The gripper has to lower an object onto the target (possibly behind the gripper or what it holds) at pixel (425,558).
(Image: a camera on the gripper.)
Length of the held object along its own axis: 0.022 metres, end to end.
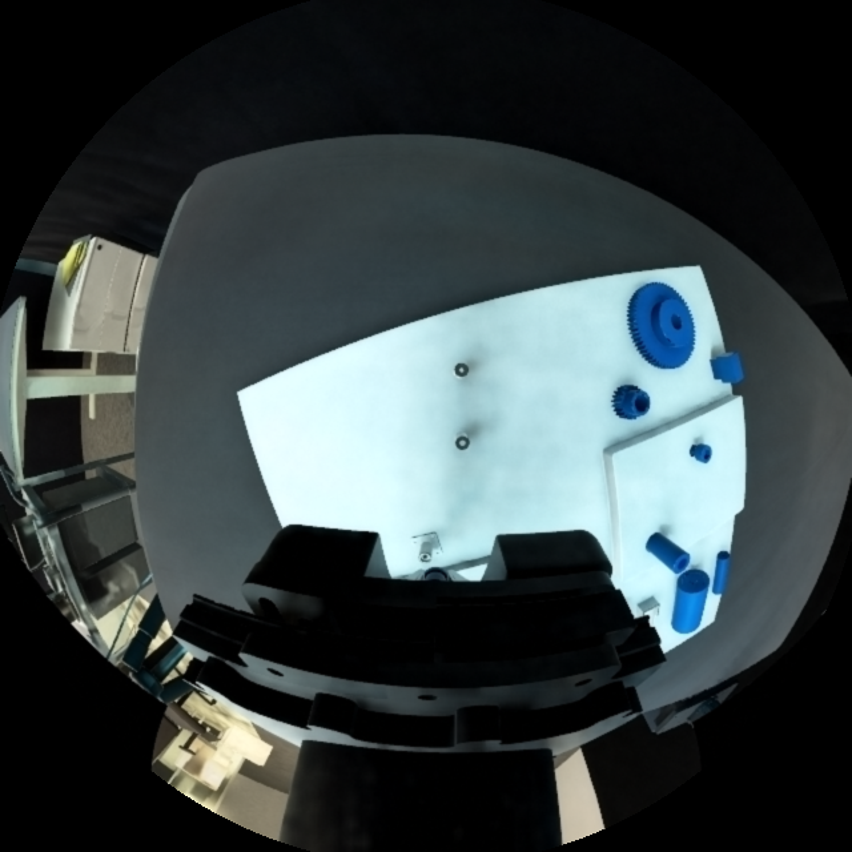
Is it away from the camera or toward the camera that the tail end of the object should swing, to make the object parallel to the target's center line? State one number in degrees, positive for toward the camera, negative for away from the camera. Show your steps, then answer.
Leading end at (435, 577)
10 mm back along its center line: (435, 585)
If it were straight, that would be at (434, 587)
The difference has a component of 1.9 px toward the camera
At about 1.45 px/mm, that's 1.9 / 1.45 = 1.3 mm
Its tail end leans asin(1.3 / 10) = 7° that way, so its leading end points away from the camera
So: -7
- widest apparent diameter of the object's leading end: 26 px
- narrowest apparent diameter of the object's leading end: 22 px
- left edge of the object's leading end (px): (422, 576)
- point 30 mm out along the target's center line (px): (421, 586)
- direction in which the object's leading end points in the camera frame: [0.06, 0.02, 1.00]
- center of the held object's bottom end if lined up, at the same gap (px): (422, 576)
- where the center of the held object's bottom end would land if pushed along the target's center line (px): (436, 559)
